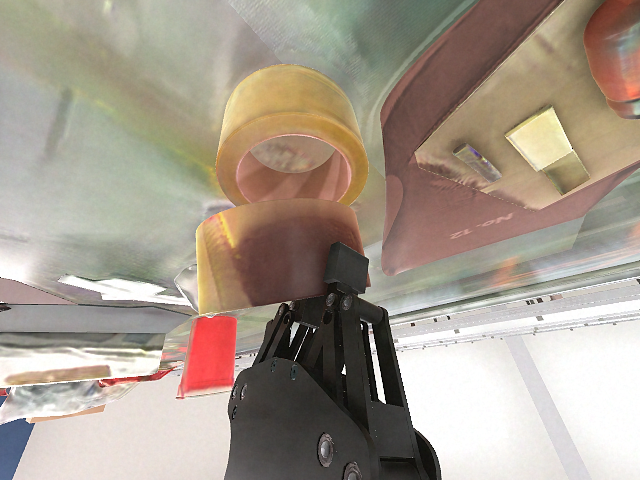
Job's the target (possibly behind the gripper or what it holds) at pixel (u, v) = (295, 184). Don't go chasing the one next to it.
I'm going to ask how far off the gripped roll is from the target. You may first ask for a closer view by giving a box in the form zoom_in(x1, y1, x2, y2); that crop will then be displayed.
zoom_in(60, 30, 420, 390)
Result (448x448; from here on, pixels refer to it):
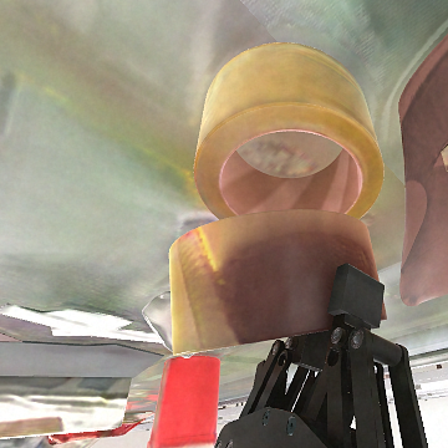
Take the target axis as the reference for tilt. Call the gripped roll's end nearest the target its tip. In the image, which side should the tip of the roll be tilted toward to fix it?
Right
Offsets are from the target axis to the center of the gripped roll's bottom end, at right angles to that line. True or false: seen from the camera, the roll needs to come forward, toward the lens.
True
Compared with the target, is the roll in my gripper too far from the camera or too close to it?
It's too far from the camera.
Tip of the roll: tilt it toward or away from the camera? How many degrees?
Away, 15°
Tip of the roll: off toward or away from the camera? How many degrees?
Toward, 15°
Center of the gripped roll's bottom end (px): (275, 250)
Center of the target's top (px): (293, 192)
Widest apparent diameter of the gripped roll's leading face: 200 px
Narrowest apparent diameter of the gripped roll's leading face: 61 px
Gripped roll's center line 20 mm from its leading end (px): (280, 287)
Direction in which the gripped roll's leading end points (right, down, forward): [-0.16, -0.96, 0.23]
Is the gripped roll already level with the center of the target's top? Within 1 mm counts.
No
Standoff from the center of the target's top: 37.0 mm
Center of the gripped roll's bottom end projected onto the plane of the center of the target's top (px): (274, 197)
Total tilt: 16°
